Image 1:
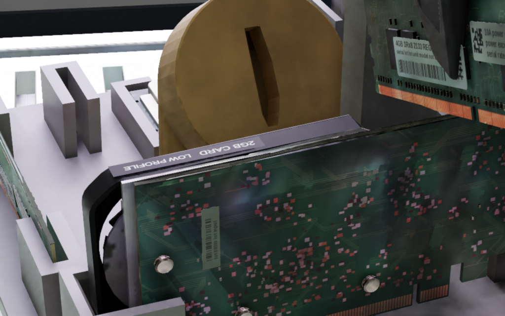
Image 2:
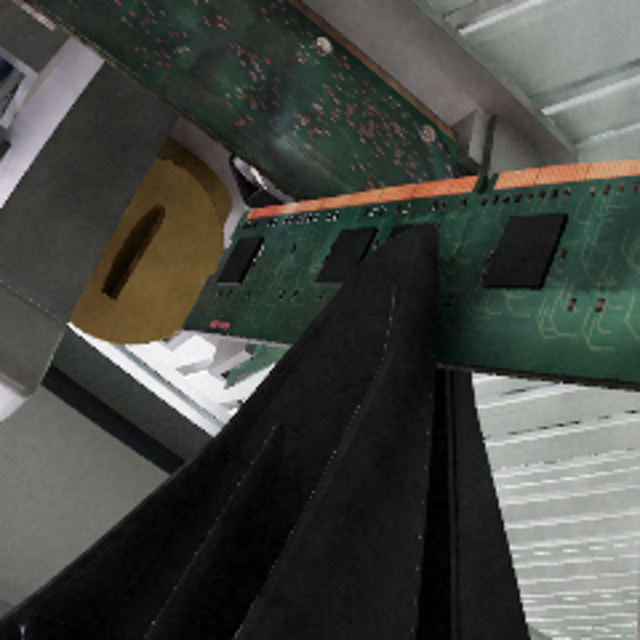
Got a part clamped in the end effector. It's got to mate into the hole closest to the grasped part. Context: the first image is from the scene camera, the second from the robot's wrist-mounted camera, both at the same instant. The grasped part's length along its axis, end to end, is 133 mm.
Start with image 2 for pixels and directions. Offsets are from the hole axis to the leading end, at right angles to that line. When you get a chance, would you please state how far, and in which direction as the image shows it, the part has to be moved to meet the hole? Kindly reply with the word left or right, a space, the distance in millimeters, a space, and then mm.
left 3 mm

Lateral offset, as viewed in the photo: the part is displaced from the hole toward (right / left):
Right

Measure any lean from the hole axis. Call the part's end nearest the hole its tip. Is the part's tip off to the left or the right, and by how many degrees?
The left, 12°

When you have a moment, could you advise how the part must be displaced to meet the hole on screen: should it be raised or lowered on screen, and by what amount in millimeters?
Raised, 1 mm

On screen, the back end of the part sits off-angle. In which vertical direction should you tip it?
Down

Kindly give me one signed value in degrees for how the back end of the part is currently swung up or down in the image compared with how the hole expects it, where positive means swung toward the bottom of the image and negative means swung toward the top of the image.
-4°
